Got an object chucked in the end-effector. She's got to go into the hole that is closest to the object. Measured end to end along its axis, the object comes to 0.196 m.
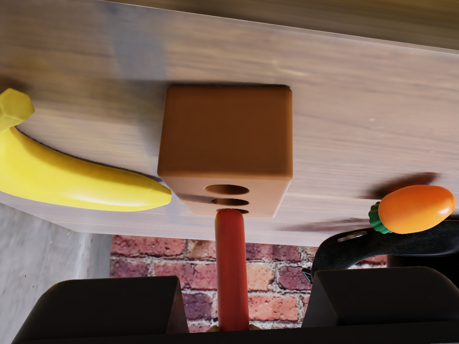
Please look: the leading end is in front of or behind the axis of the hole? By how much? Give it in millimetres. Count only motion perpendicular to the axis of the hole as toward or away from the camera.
Can't tell exactly from this view: somewhere between 7.0 mm in front and 5.0 mm behind. I'd look again from closer, or from another side.
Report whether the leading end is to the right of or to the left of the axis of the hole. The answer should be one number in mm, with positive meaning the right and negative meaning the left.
-0.4
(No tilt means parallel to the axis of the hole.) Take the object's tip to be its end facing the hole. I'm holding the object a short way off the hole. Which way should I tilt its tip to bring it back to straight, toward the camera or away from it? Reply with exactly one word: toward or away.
toward
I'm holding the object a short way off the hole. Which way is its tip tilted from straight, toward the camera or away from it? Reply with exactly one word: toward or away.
away
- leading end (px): (228, 211)
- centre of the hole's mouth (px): (229, 202)
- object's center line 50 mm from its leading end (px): (224, 312)
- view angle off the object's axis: 64 degrees
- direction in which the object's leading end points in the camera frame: [0.03, -0.84, 0.54]
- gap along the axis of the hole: 4.8 mm
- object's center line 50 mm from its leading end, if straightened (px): (223, 313)
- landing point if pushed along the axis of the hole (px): (229, 202)
